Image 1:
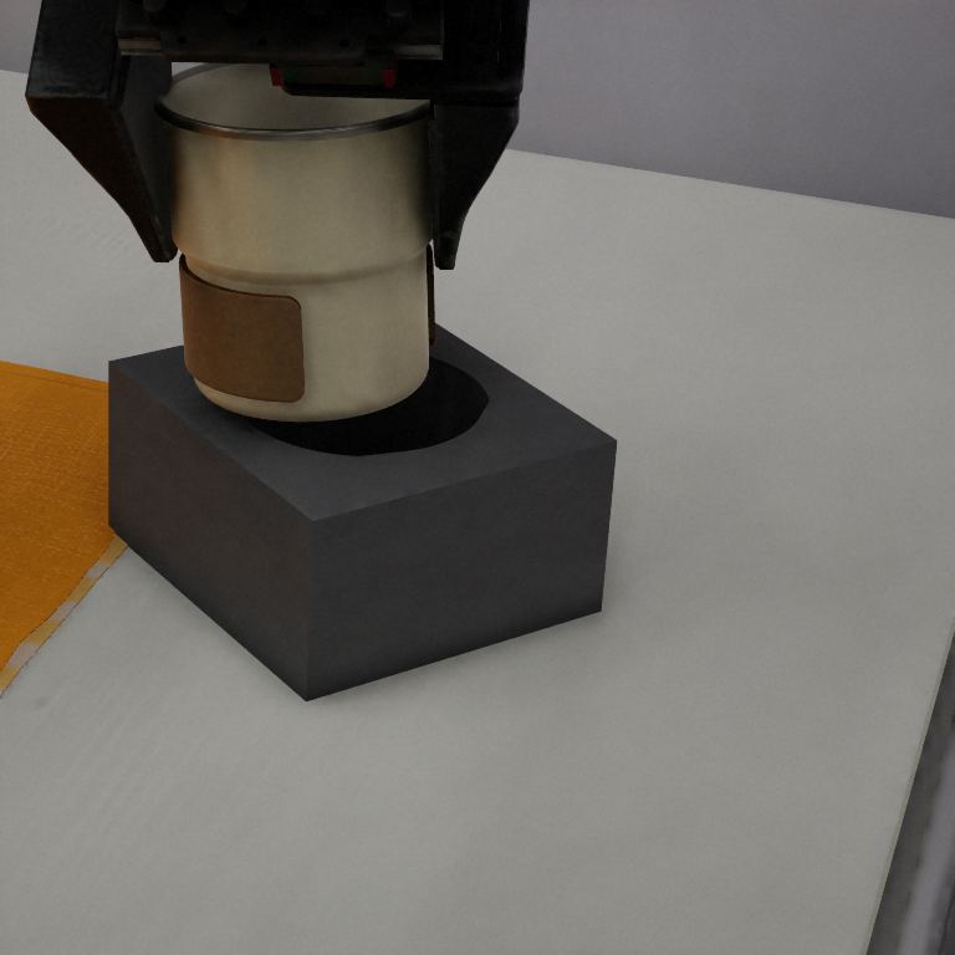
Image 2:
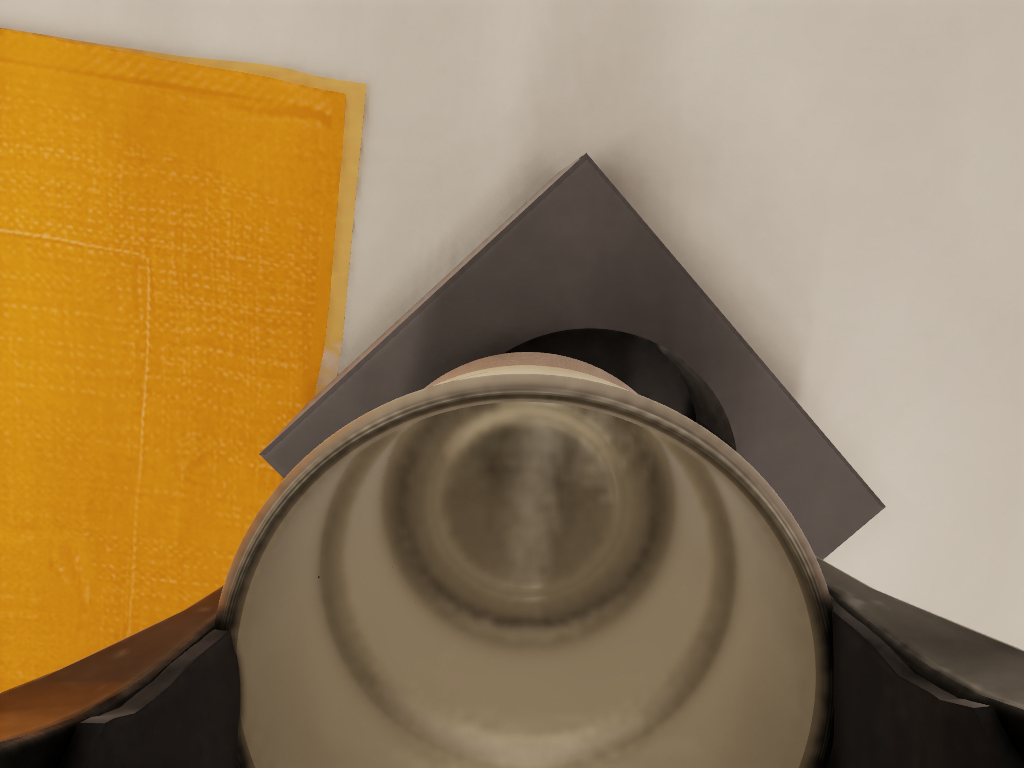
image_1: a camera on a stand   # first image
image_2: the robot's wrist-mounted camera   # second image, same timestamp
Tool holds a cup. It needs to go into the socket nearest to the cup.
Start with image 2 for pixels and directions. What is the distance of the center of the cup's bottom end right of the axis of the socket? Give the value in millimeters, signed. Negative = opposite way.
-14.2
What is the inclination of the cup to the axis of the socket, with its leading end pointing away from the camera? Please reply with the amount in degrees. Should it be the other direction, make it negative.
4
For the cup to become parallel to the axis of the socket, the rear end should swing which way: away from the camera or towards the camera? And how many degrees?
4° away
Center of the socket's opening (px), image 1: (362, 398)
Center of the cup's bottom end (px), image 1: (311, 382)
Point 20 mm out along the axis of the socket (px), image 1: (365, 333)
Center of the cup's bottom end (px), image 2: (527, 501)
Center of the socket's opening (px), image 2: (586, 482)
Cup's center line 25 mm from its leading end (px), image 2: (526, 537)
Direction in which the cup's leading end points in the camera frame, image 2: [0.02, -0.14, 0.99]
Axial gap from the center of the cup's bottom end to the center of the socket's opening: 4.7 mm
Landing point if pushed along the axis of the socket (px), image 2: (525, 494)
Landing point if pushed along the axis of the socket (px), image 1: (311, 397)
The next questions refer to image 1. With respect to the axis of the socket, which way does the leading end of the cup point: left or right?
Right
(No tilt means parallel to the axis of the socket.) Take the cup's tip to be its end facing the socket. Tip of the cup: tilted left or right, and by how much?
Right by 4°
